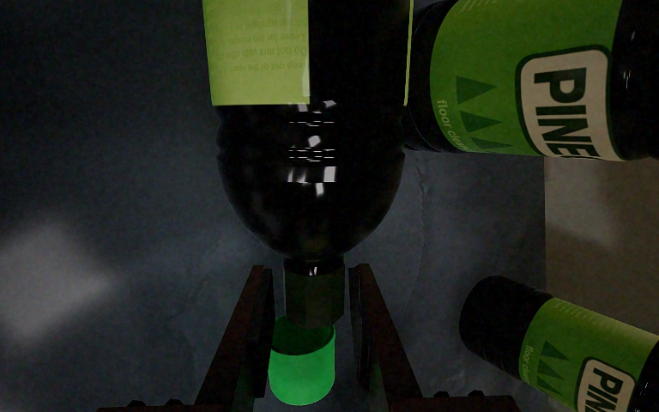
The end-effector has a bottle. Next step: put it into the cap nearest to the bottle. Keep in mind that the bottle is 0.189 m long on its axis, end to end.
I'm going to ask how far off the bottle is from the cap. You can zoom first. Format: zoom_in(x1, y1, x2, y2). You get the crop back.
zoom_in(110, 42, 480, 412)
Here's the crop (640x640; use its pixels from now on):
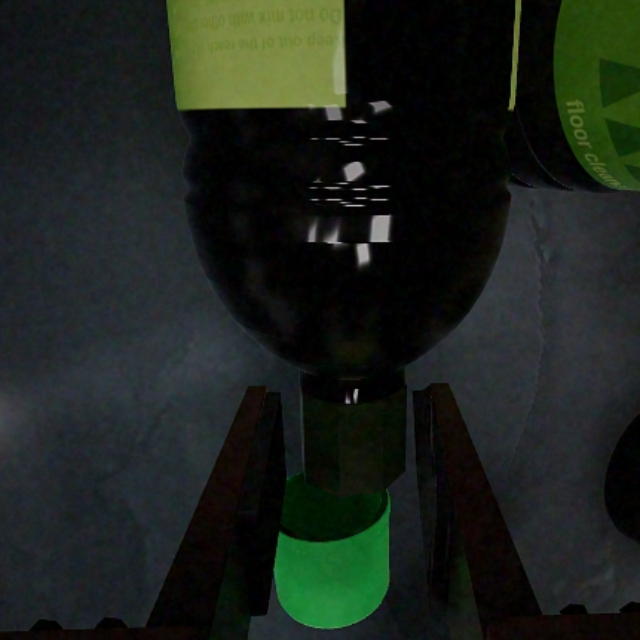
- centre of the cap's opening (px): [327, 500]
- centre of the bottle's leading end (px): [352, 465]
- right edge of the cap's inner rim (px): [381, 495]
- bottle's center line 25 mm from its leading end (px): [351, 366]
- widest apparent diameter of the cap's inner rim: 109 px
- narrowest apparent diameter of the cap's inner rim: 66 px
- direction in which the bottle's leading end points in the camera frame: [0.00, 0.97, 0.26]
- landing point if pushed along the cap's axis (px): [355, 505]
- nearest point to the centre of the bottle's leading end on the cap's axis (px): [325, 460]

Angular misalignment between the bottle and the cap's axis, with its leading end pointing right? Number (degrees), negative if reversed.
-2

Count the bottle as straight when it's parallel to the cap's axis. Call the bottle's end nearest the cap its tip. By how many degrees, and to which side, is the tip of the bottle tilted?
2° to the left

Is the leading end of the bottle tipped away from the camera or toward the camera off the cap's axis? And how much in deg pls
0°

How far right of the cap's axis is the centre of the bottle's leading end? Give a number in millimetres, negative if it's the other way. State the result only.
6

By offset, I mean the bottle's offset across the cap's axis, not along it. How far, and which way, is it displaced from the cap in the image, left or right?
6 mm right

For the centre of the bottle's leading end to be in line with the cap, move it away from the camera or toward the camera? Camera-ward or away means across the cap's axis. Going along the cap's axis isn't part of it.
away

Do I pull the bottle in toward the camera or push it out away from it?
Push it out away from the camera, 3 mm.
